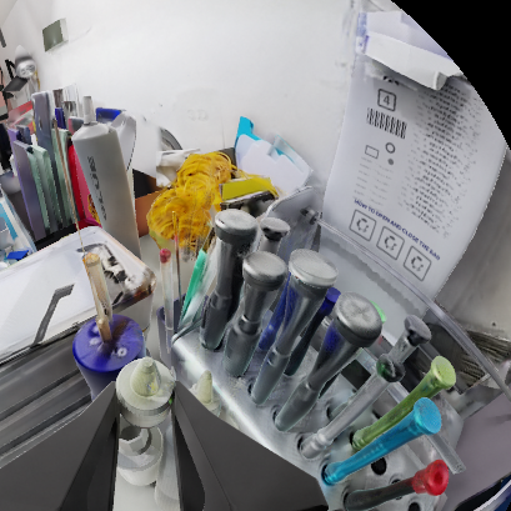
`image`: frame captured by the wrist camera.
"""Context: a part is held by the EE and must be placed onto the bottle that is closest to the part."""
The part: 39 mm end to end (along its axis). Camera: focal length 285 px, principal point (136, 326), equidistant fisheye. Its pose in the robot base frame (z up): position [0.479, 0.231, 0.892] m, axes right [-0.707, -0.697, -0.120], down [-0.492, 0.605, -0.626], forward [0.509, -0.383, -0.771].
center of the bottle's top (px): (127, 427)
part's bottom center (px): (144, 403)
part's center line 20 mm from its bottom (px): (144, 385)
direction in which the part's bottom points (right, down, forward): [0.02, 0.58, 0.81]
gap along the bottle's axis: 25.3 mm
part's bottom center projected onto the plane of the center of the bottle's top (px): (149, 422)
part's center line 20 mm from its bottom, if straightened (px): (139, 382)
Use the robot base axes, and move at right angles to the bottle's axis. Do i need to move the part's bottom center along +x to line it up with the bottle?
yes
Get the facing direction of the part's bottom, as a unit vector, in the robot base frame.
[0.12, 0.03, -0.99]
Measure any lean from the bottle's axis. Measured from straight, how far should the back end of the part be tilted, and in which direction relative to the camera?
5°, away from the camera
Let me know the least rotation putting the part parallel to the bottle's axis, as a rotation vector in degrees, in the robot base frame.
[-1, 7, 0]
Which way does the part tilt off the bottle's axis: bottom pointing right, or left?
left
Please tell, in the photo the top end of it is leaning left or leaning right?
right
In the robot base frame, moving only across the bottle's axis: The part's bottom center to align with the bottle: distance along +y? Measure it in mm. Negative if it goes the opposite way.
+8.9
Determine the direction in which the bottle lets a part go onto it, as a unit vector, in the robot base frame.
[0.00, 0.00, -1.00]
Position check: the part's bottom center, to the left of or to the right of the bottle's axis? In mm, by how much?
10.9 mm right
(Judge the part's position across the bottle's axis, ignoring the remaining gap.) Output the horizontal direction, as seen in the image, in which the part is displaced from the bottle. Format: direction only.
right
